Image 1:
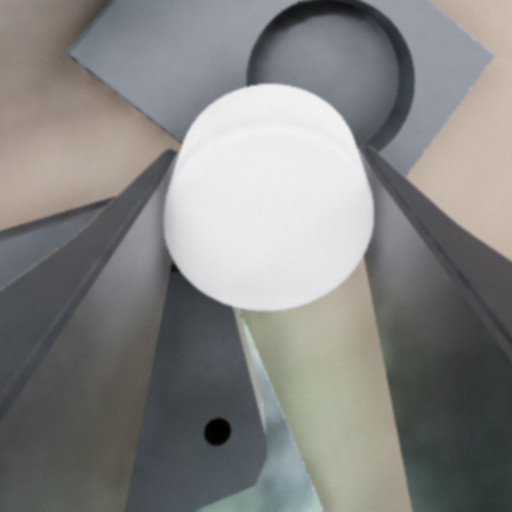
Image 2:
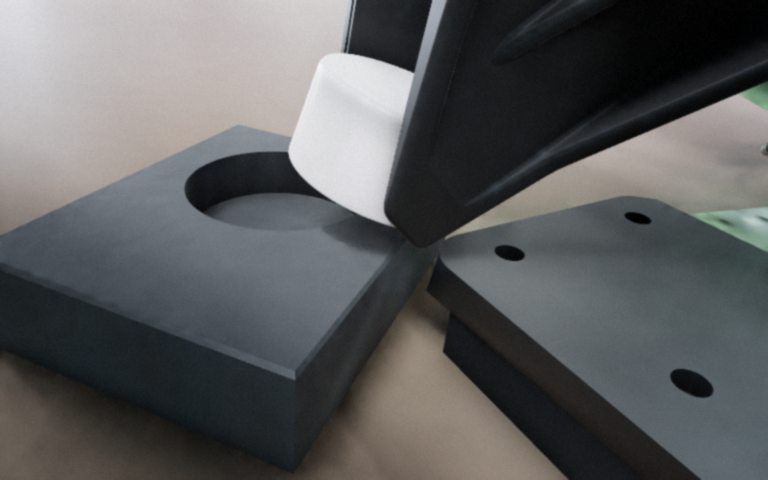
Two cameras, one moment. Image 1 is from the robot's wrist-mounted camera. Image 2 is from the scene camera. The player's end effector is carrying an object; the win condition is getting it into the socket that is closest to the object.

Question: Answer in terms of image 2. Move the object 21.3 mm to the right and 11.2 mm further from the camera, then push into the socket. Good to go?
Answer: Not yet. That move goes the wrong way. Tilt the object's tail end 16 degrees to the left, pivoting on its leading end. Shift the object 21.3 mm to the left and 11.2 mm further from the camera. Then slide it straight in.
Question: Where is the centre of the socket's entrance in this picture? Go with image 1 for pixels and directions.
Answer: [332, 80]
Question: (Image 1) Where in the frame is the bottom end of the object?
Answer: [269, 167]
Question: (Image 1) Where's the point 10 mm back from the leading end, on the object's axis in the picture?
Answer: [269, 193]
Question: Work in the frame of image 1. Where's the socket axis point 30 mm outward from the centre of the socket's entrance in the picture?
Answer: [365, 94]
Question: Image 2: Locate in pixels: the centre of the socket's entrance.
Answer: [280, 185]
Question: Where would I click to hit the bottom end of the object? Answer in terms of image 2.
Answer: [378, 180]
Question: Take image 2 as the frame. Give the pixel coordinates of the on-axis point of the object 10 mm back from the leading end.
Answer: [396, 138]
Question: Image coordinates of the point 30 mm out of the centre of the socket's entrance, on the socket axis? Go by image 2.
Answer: [280, 52]
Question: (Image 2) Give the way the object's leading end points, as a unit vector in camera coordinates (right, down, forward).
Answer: [-0.37, 0.82, 0.45]
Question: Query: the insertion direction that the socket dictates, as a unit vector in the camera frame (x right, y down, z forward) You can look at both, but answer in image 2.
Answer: [-0.09, 0.86, 0.50]
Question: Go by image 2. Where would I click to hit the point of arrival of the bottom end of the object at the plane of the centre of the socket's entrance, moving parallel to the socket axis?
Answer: [375, 213]
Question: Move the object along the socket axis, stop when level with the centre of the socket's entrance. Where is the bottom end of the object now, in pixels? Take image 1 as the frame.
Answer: [267, 158]
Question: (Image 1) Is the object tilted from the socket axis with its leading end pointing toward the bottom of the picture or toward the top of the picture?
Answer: Up
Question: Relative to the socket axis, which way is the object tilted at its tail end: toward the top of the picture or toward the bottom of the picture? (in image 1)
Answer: Down
